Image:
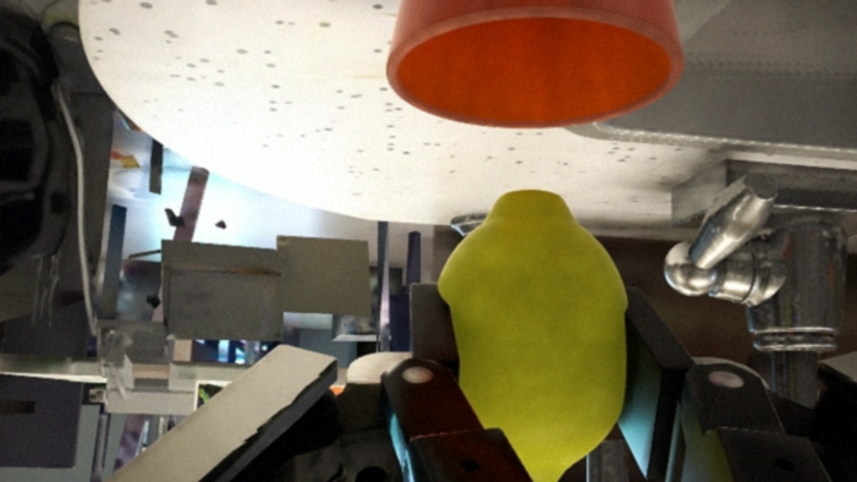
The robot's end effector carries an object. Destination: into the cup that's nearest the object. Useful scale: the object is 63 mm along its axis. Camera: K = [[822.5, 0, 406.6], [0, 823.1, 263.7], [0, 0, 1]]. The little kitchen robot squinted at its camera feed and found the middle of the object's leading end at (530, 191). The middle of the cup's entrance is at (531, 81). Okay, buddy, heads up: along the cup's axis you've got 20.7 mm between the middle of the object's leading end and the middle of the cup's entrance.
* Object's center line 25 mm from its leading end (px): (529, 313)
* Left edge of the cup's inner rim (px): (398, 84)
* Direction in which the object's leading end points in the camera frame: [0.03, -0.98, 0.17]
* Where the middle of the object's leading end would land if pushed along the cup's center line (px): (531, 95)
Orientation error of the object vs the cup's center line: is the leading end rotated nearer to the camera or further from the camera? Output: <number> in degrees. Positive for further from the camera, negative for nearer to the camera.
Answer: 0
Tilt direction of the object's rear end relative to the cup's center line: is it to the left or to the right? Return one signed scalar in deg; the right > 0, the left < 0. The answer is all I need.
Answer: 1
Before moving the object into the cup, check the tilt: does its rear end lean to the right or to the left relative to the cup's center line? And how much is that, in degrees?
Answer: 1 degree right
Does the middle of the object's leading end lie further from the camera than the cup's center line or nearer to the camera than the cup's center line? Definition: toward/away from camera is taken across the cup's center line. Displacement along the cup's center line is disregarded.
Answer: Further
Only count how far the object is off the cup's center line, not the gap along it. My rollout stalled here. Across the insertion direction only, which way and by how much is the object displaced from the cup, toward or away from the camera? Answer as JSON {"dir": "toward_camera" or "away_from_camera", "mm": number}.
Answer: {"dir": "away_from_camera", "mm": 7.6}
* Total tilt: 1 degree
